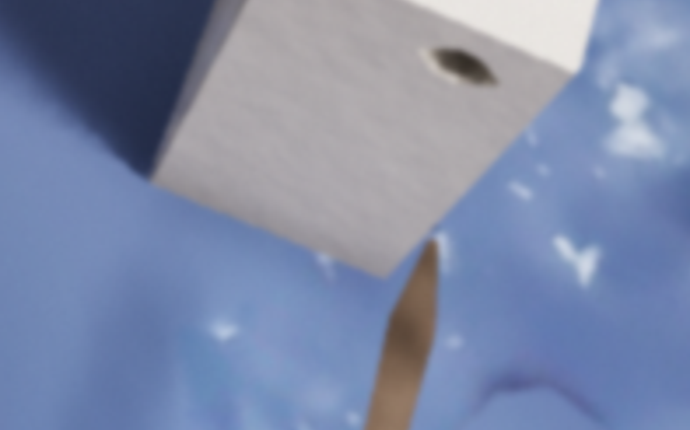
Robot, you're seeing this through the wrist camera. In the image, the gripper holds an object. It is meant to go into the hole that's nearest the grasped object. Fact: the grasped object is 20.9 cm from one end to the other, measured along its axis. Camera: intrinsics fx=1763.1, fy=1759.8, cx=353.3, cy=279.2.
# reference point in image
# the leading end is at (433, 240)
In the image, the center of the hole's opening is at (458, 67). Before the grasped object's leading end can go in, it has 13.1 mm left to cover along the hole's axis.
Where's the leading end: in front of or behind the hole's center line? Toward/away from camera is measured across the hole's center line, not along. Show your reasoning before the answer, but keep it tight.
Leading end at (433, 240), hole at (458, 67)
Gap along the axis ≈ 13.1 mm
Pushed straight in, it lands at (462, 139)
Its miss has a component of 67.7 px away from the viewer
Scale that way ≈ 5.18 px/mm
Offset = 67.7 / 5.18 = 13.1 mm
Answer: behind
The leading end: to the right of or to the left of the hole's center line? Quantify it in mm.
right, 2.5 mm
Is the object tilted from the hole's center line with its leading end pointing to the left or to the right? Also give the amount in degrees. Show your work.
Leading end at (433, 240)
10 mm back along its center line: (413, 323)
If it were straight, that would be at (409, 323)
The difference has a component of 3.4 px to the right
At about 9.76 px/mm, that's 3.4 / 9.76 = 0.3 mm
Its rear end leans asin(0.3 / 10) = 2° that way, so its leading end points to the left
Answer: left, 2°
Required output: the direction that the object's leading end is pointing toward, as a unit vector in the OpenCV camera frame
[0.23, -0.86, 0.46]
